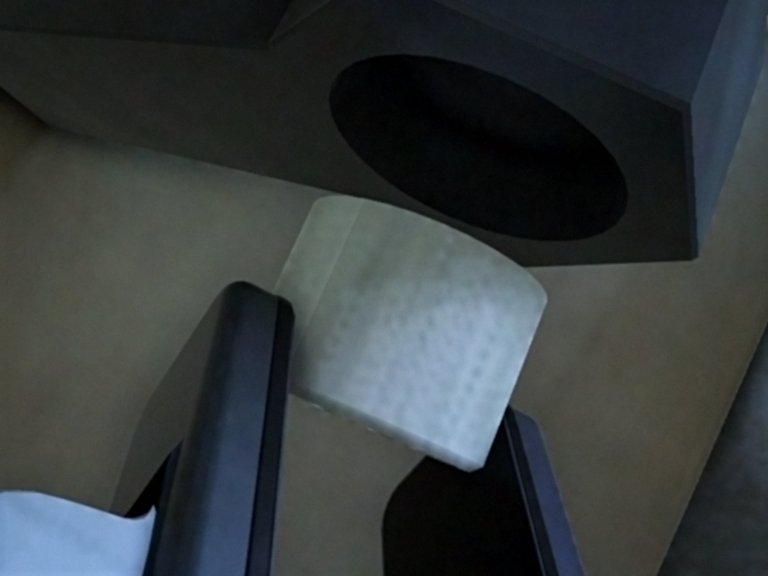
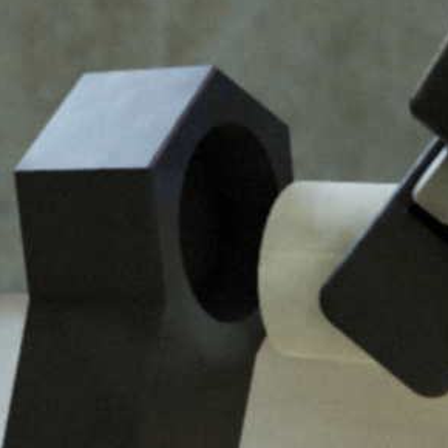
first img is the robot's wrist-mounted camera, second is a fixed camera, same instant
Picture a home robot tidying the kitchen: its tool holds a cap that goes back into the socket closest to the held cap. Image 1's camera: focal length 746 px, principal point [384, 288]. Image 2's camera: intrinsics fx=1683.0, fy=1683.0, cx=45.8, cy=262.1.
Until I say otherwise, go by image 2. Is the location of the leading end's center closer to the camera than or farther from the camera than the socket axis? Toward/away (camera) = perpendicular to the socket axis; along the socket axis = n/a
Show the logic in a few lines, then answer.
Image 2: leading end at [296, 268], socket at [232, 222]
Image 1: leading end at [427, 257], socket at [471, 161]
Let g be the gap along the axis, d the offset away from image 2's camera, and s the offset downward in image 2
s ≈ 6.7 mm
In image 2 it looks 9.5 mm out along the axis: 0.86 g + 0.51 d - 0.01 s = 9.5
In image 1 it looks -0.1 mm across the axis (right is positive): 0.73 d - 0.69 s = -0.1
Solving: g = 7.5 mm, d = 6.2 mm
So: Farther

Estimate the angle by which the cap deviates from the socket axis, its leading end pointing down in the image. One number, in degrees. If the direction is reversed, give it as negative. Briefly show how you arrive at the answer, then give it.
Leading end at [296, 268]
10 mm back along its center line: [360, 272]
If it were straight, that would be at [358, 269]
The difference has a component of 3.1 px down in the image
At about 6.91 px/mm, that's 3.1 / 6.91 = 0.4 mm
Its tail end leans asin(0.4 / 10) = 2° that way, so its leading end points up in the image
So: -2

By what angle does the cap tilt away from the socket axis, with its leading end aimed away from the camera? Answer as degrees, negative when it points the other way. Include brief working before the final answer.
Leading end at [296, 268]
10 mm back along its center line: [360, 272]
If it were straight, that would be at [358, 269]
The difference has a component of 2.0 px farther from the camera
At about 3.09 px/mm, that's 2.0 / 3.09 = 0.6 mm
Its tail end leans asin(0.6 / 10) = 3° that way, so its leading end points closer to the camera
So: -3
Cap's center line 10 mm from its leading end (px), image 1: [389, 345]
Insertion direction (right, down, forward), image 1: [0.40, -0.88, 0.26]
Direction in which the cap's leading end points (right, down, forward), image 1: [0.39, -0.90, 0.19]
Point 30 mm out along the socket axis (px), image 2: [422, 222]
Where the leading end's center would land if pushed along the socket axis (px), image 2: [252, 268]
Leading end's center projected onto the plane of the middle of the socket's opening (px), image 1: [454, 196]

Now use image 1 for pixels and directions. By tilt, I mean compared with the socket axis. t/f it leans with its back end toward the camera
false

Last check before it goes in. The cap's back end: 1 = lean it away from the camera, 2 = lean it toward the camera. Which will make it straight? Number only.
2

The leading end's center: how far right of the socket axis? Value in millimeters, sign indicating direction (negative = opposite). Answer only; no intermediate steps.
-0.1
